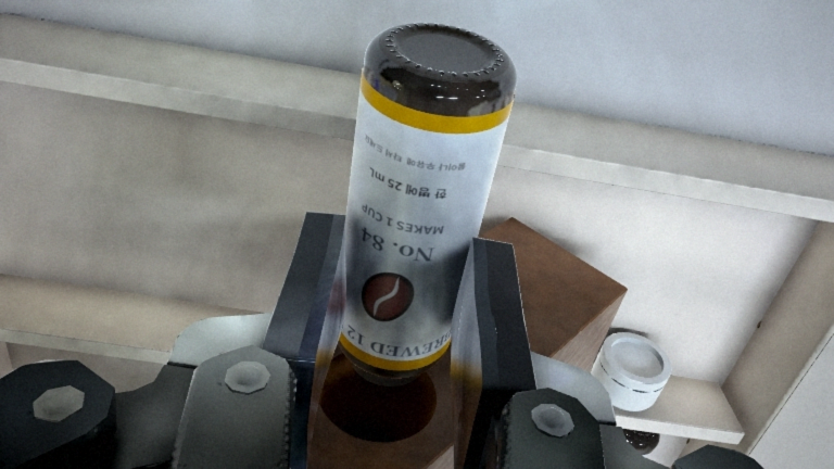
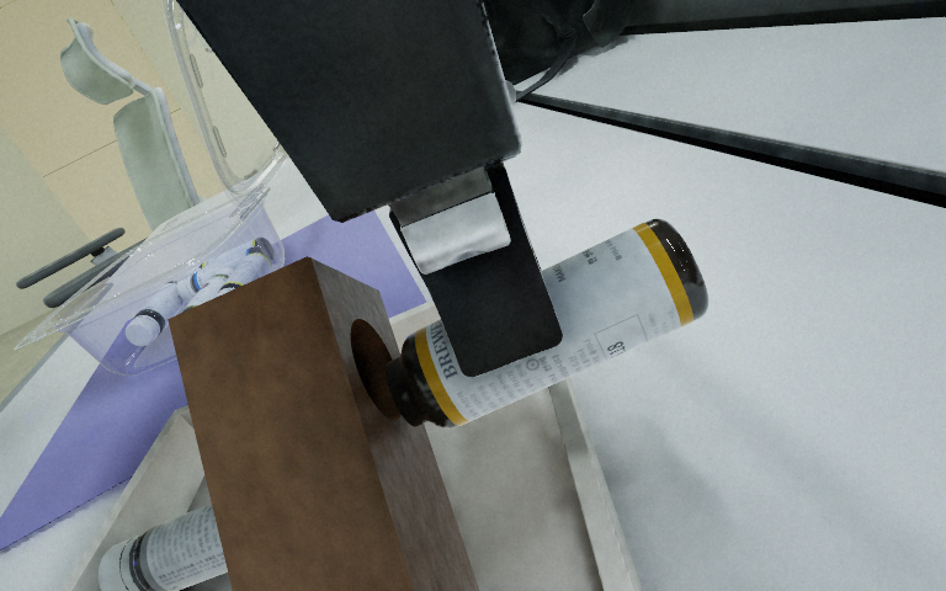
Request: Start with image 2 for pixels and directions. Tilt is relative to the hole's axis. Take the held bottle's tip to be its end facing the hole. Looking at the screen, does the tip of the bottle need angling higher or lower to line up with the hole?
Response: Higher

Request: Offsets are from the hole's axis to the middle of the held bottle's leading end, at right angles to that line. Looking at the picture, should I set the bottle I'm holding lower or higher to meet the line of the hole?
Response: higher

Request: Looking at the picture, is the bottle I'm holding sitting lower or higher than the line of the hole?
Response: lower

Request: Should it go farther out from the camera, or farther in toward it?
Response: Farther in toward the camera, 3 mm.
